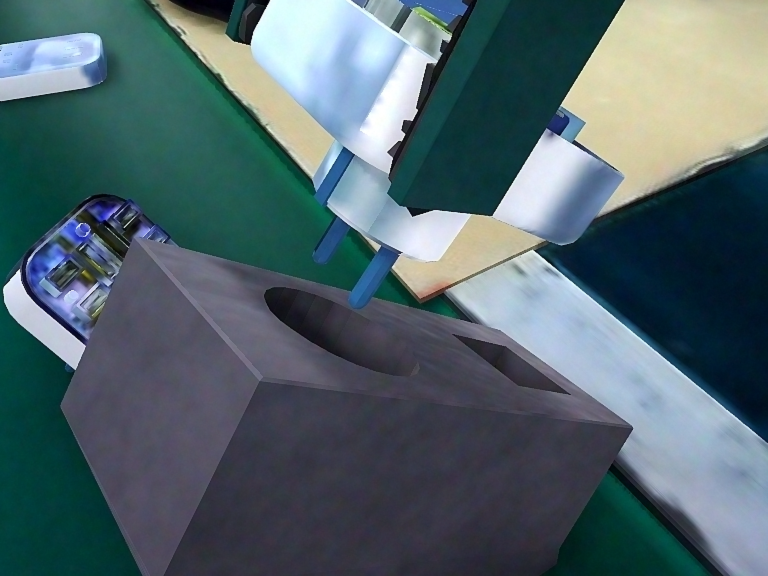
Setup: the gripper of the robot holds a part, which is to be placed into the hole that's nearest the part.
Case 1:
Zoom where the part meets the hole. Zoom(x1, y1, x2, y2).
zoom(150, 190, 440, 480)
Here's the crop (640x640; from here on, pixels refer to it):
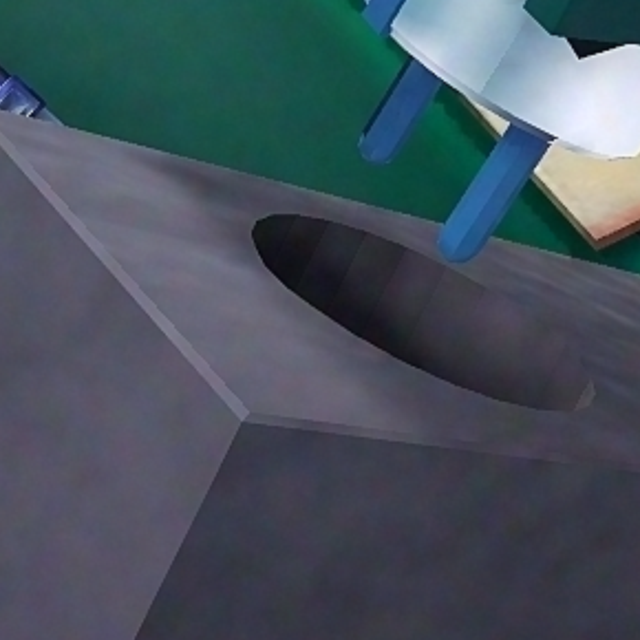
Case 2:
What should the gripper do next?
Tilt the part's rear end 6 degrees to the left and 6 degrees further from the camera, pivoting on its leading end. Move the part 6.7 mm to the right and 12.6 mm nearer to the camera. Then guide it straight in.
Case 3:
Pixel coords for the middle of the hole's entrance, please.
(426, 308)
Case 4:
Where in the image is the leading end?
(408, 207)
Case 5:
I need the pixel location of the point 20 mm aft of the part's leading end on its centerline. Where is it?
(502, 59)
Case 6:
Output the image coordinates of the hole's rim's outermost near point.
(403, 362)
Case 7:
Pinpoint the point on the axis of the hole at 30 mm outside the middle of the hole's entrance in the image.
(556, 54)
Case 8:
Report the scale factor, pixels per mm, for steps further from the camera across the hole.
2.6
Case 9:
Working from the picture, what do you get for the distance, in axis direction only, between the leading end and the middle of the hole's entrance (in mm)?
5.9 mm
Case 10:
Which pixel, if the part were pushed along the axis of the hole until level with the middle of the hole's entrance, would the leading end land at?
(385, 252)
